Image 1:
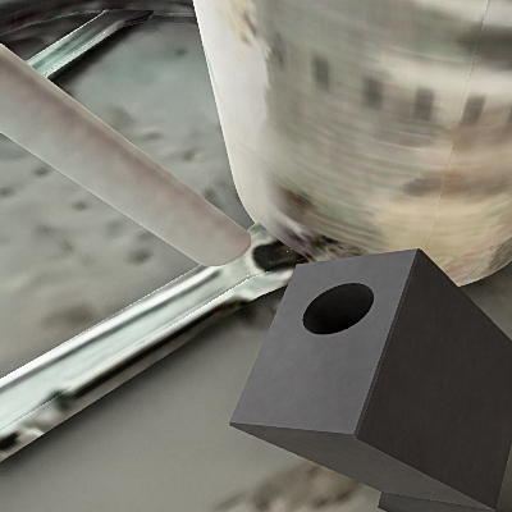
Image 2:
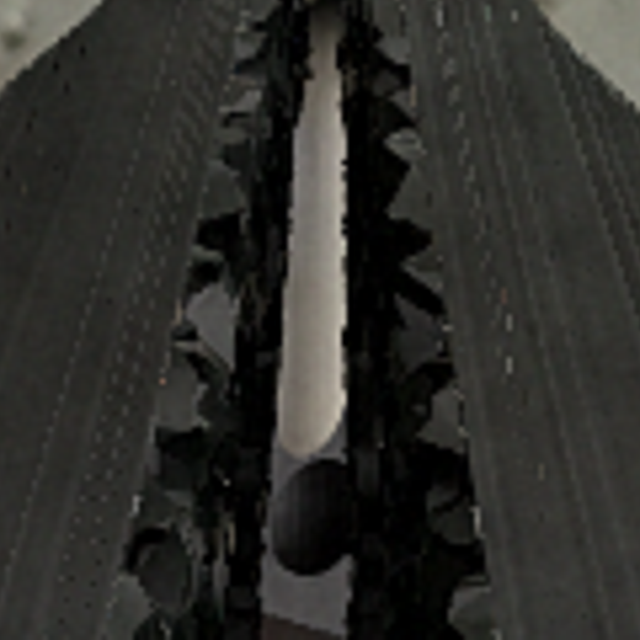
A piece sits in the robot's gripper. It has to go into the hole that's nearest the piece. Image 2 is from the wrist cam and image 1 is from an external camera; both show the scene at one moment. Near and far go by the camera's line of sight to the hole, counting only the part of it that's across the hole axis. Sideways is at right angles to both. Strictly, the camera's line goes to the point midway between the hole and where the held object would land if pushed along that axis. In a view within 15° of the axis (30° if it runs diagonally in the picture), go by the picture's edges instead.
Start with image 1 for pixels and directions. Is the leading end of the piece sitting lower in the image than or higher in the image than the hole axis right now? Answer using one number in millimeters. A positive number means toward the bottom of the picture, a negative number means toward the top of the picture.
2.9
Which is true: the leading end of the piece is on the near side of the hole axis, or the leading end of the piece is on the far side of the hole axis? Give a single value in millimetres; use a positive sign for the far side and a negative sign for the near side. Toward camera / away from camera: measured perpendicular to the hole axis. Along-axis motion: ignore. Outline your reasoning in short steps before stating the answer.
Image 1: leading end at (227, 251), hole at (337, 308)
Image 2: leading end at (311, 412), hole at (317, 516)
Let g be the gap along the axis, d the offset away from image 1's camera, and s the offset downward in image 1
s ≈ 2.9 mm
In image 1 it looks 18.3 mm out along the axis: 0.82 g + 0.57 d - 0.01 s = 18.3
In image 2 it looks -0.8 mm across the axis (right is positive): 0.7 d - 0.71 s = -0.8
Solving: g = 21.1 mm, d = 1.8 mm
Answer: 1.8
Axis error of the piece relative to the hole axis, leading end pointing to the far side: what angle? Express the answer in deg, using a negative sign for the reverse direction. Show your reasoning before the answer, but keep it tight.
Leading end at (227, 251)
20 mm back along its center line: (101, 161)
If it were straight, that would be at (101, 162)
The difference has a component of 0.6 px to the far side
At about 2.2 px/mm, that's 0.6 / 2.2 = 0.3 mm
Its back end leans asin(0.3 / 20) = 1° that way, so its leading end points to the near side
Answer: -1
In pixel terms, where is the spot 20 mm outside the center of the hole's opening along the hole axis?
(248, 243)
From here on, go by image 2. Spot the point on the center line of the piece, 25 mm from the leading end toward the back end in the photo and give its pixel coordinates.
(315, 289)
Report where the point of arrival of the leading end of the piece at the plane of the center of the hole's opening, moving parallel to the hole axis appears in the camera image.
(311, 492)
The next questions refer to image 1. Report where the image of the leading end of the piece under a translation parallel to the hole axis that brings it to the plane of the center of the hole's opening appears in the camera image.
(322, 317)
